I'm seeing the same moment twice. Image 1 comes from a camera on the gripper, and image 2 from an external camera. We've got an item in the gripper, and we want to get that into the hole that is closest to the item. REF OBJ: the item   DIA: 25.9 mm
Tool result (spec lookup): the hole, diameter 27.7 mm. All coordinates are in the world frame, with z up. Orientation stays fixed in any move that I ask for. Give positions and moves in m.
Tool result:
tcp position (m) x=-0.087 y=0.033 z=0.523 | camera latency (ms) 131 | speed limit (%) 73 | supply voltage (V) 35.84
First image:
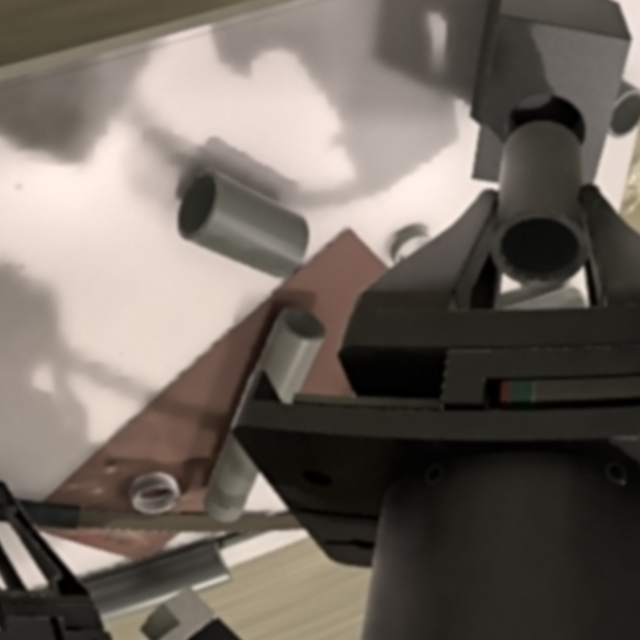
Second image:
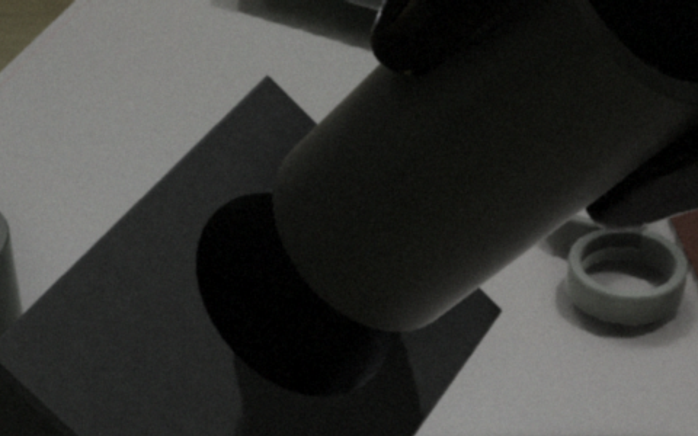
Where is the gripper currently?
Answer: x=-0.087 y=0.033 z=0.523
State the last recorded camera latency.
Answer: 131 ms
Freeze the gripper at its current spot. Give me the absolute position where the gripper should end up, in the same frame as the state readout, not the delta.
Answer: x=-0.087 y=0.033 z=0.523
